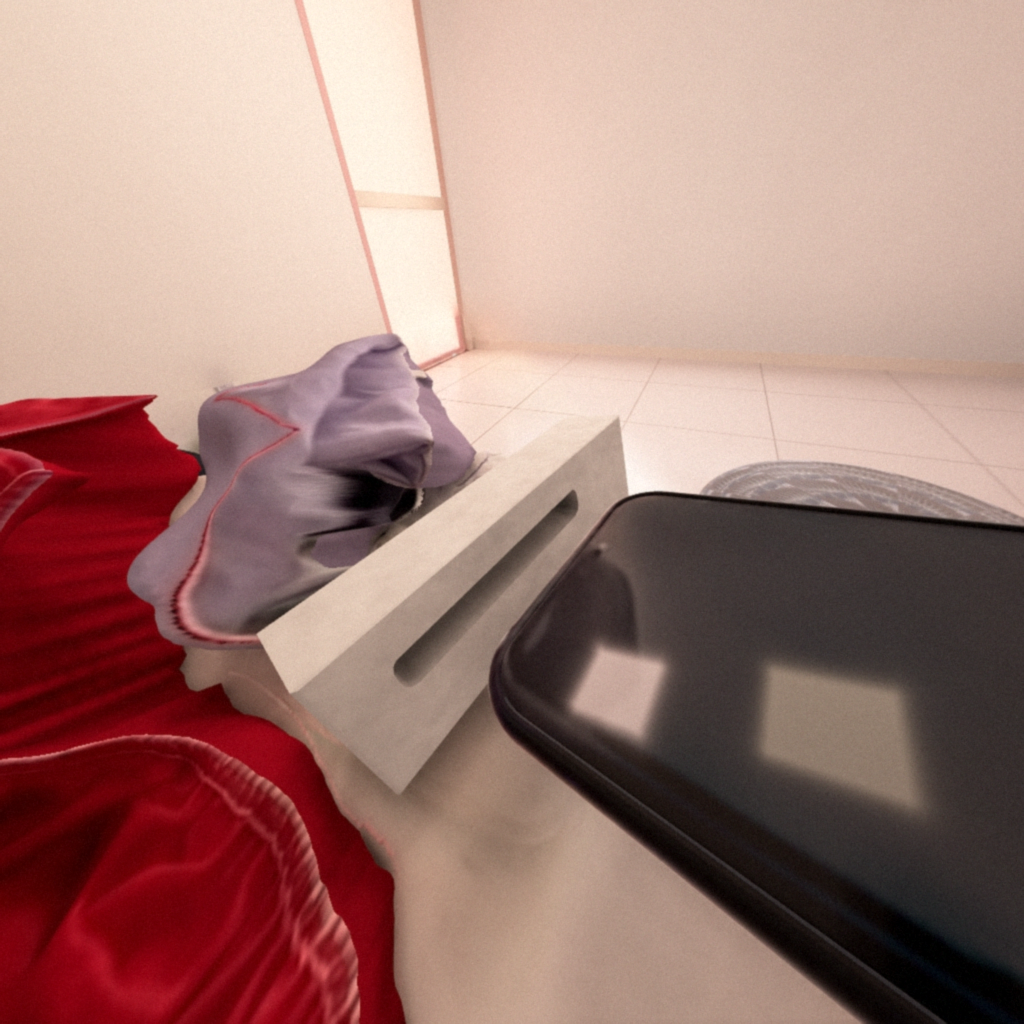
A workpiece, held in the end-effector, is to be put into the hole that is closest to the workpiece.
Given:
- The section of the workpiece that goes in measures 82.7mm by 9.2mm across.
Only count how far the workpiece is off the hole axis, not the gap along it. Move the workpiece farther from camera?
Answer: No
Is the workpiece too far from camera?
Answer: Yes
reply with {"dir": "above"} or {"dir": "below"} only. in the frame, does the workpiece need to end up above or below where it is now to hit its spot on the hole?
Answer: {"dir": "below"}
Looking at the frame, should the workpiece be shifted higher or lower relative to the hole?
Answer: Lower
